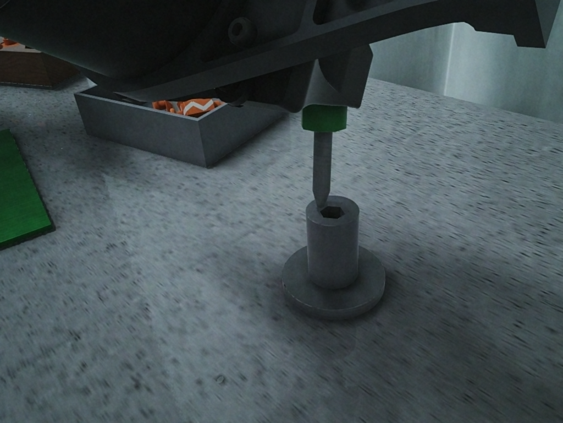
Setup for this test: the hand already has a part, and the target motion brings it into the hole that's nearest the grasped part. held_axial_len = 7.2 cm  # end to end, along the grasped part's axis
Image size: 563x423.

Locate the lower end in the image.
(320, 206)

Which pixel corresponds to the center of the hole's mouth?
(332, 209)

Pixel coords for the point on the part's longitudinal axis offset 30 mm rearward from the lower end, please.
(323, 132)

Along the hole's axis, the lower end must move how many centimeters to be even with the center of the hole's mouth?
0.3 cm

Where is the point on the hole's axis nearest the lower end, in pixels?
(332, 202)

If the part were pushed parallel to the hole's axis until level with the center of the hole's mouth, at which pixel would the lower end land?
(320, 213)

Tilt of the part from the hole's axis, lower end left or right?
Left

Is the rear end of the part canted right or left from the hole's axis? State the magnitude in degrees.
Right, 3°

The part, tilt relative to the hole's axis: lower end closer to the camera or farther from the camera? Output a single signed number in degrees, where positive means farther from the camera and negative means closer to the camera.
-12

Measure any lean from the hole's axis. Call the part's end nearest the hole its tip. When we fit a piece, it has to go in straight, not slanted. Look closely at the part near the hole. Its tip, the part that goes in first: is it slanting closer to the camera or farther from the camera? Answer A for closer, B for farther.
A

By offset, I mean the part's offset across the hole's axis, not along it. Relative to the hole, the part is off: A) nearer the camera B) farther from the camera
A

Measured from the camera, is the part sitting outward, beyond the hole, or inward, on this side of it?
Inward

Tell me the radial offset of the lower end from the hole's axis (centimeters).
0.5 cm
